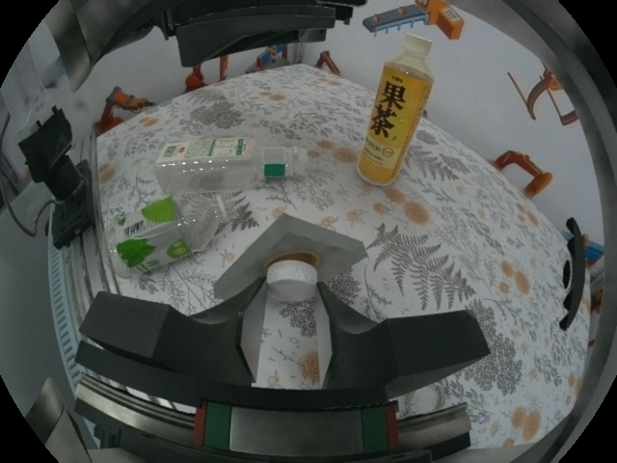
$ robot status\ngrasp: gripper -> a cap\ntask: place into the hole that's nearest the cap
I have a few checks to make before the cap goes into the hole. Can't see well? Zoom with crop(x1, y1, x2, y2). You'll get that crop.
crop(250, 220, 350, 320)
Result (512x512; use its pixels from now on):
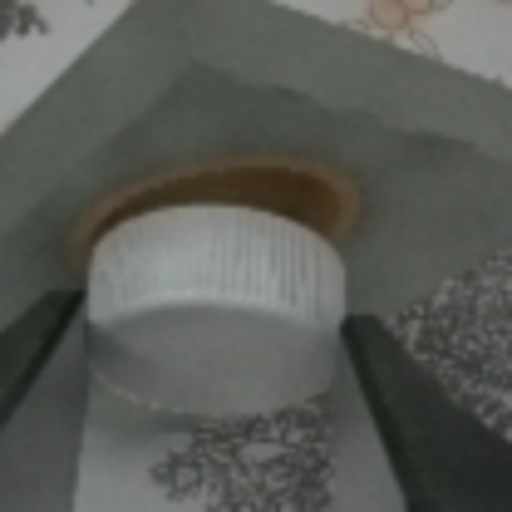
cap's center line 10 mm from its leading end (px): (213, 344)
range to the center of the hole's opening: 15.5 cm
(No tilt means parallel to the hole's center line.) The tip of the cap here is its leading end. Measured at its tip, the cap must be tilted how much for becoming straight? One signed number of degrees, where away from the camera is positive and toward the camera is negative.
-8.5°
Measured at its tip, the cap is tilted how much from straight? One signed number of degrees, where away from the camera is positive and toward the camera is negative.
+8.5°
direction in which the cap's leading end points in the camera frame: [0.01, -0.75, 0.67]
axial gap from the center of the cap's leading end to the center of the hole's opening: 4.5 mm
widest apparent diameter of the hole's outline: 259 px
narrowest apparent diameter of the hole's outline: 113 px
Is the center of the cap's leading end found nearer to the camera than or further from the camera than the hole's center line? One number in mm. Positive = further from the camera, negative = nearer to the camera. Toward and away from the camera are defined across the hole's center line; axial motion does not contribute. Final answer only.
+3.0
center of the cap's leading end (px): (217, 276)
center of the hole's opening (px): (215, 234)
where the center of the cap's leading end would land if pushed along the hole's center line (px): (211, 245)
